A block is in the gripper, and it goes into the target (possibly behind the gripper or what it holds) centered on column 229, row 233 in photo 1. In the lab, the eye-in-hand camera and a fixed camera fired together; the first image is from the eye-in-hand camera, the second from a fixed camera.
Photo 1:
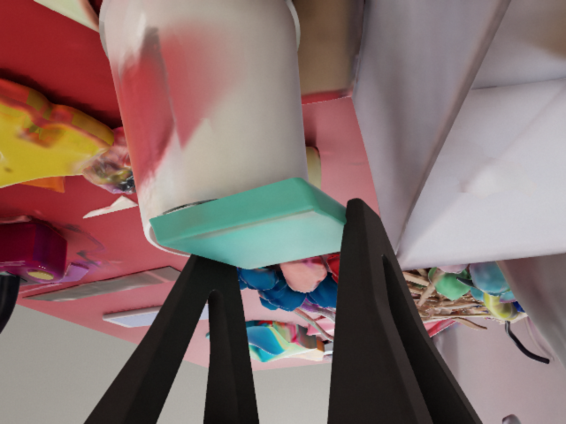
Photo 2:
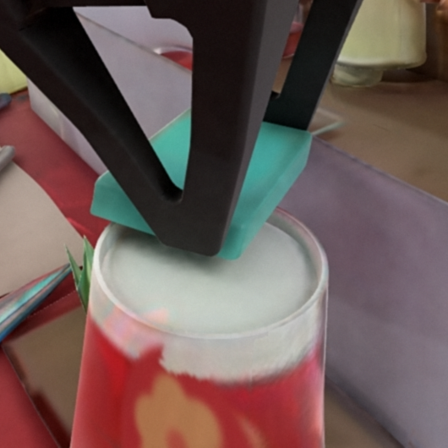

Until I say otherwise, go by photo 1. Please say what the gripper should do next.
Shift the block 9 mm left and 20 mm farther from the camera. Then guide it straight in.
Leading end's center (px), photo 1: (260, 217)
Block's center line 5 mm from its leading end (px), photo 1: (261, 234)
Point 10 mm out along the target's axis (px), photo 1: (231, 263)
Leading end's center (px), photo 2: (202, 188)
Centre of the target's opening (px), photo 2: (206, 252)
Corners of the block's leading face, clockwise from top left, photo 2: (87, 215), (179, 133), (309, 163), (236, 265)
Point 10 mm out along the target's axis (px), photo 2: (205, 216)
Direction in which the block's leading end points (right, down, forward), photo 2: [0.09, 0.89, 0.46]
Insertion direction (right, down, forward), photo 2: [0.06, 0.90, 0.43]
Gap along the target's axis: 4 mm
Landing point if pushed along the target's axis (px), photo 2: (202, 200)
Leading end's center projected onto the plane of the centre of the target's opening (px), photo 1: (259, 205)
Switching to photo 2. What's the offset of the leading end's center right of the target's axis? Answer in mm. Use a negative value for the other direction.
-1
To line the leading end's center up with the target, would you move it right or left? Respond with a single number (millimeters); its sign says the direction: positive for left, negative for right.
-1
